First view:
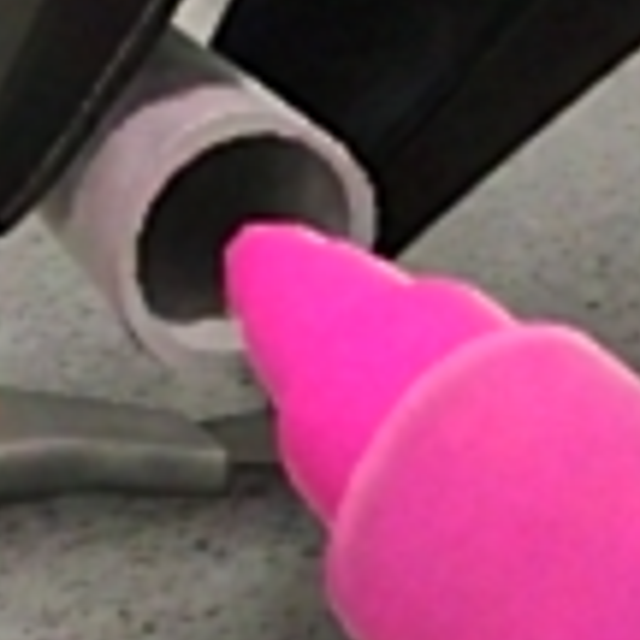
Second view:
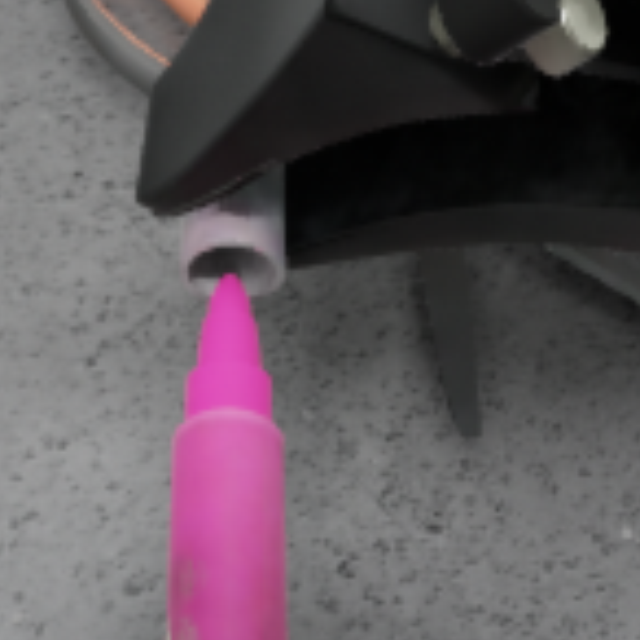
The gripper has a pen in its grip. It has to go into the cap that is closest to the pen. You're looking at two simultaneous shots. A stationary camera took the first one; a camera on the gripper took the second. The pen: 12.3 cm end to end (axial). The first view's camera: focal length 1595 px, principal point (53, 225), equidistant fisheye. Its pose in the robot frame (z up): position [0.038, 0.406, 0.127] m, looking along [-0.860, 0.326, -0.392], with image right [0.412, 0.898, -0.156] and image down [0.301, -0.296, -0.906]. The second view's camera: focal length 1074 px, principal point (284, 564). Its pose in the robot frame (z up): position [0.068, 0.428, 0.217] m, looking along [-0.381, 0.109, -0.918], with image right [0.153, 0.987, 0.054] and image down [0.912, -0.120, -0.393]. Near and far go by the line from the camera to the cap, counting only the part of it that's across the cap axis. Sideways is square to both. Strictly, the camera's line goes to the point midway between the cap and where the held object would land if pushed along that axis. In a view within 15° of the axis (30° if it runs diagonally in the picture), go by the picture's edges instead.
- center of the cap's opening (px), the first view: (245, 244)
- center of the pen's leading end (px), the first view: (246, 245)
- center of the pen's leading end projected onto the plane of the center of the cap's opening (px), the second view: (229, 272)
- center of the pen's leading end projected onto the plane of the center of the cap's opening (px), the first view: (241, 240)

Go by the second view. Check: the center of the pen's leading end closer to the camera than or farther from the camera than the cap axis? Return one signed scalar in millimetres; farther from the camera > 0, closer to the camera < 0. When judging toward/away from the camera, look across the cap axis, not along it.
-0.3
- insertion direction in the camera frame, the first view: [-0.29, -0.38, 0.88]
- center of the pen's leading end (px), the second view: (229, 275)
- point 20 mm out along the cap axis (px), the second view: (231, 398)

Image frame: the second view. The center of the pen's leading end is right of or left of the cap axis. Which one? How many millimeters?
left, 0.2 mm
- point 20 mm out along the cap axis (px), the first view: (431, 426)

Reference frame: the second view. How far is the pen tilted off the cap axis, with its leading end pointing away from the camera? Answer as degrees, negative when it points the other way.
0
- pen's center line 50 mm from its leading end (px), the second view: (227, 614)
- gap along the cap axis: 0.6 mm
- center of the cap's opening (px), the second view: (231, 273)
